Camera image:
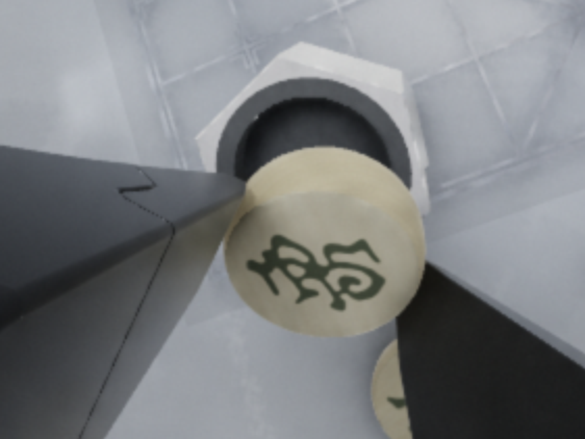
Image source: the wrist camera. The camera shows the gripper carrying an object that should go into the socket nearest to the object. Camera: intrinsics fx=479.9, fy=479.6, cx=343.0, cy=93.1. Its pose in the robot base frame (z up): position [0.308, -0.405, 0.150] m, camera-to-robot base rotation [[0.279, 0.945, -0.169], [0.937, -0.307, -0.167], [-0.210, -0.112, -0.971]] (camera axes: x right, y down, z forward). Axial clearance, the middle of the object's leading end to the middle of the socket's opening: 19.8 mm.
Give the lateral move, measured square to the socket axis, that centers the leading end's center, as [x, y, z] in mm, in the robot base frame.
[-3.3, -5.9, 1.2]

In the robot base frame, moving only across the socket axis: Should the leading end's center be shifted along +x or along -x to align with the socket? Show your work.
Move right ≈ -6.8 mm, along [0.59, 0.78, -0.21]
Move to the far side ≈ 1.0 mm, along [0.73, -0.63, -0.26]
x: -6.8 × 0.59 + 1.0 × 0.73 = -3.3 mm
Answer: -x

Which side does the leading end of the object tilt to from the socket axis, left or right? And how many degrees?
6° left

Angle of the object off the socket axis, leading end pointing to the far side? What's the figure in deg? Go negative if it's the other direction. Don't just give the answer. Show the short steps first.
Leading end at [328, 220]
10 mm back along its center line: [323, 256]
If it were straight, that would be at [321, 246]
The difference has a component of 9.8 px to the far side
At about 5.03 px/mm, that's 9.8 / 5.03 = 1.9 mm
Its rear end leans asin(1.9 / 10) = 11° that way, so its leading end points to the near side
Answer: -11

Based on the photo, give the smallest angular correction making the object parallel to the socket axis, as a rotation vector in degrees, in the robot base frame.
[-2, -13, 1]

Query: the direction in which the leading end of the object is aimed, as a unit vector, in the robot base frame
[-0.53, 0.04, -0.85]
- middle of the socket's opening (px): [311, 174]
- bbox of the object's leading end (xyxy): [241, 143, 418, 285]
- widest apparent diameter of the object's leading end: 178 px
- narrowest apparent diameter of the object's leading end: 141 px
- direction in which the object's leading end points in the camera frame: [0.07, -0.42, 0.90]
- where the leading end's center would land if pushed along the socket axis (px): [339, 181]
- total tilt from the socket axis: 13°
